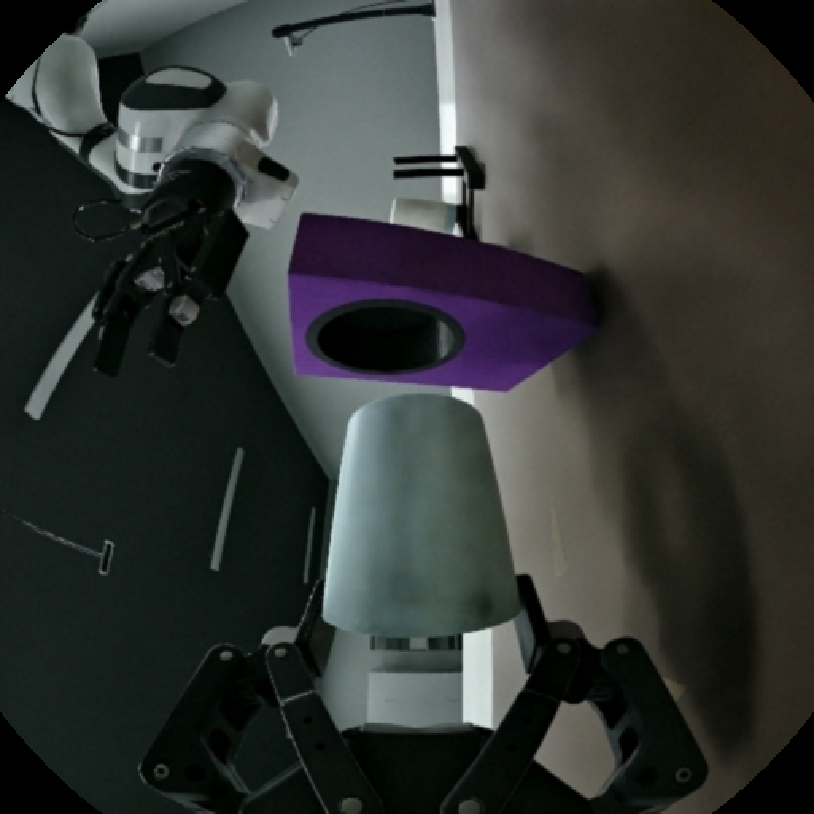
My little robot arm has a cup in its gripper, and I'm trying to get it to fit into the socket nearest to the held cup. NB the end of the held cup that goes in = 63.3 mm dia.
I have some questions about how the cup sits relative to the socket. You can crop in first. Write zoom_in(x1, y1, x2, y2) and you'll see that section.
zoom_in(190, 230, 650, 690)
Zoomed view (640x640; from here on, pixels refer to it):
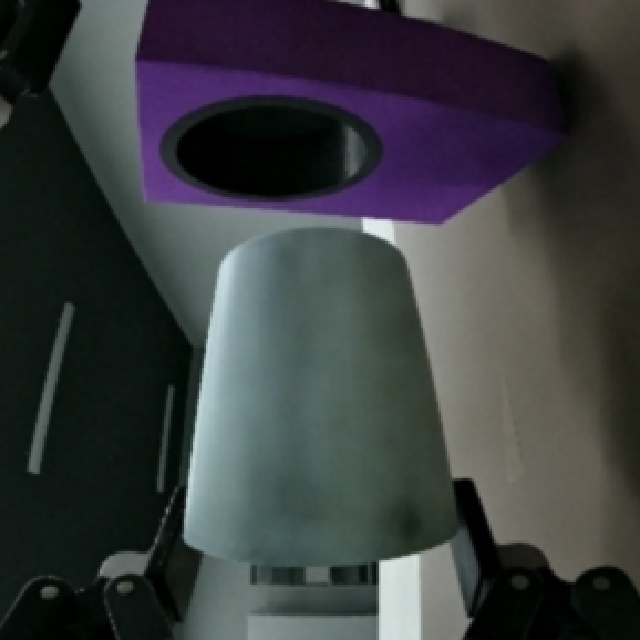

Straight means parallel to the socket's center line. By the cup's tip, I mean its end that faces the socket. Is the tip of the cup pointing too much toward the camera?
No

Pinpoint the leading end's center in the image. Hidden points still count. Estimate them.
(313, 259)

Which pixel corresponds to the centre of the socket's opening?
(271, 158)

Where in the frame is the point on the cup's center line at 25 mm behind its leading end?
(315, 338)

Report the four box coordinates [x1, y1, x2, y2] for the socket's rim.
[175, 106, 365, 196]

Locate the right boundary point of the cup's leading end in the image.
(397, 258)

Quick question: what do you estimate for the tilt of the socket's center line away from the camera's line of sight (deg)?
62

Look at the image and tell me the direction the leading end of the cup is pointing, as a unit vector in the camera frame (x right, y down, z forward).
[-0.02, -0.92, 0.39]

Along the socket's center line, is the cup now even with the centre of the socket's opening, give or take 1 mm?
No

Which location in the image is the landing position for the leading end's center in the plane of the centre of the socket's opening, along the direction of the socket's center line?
(311, 157)
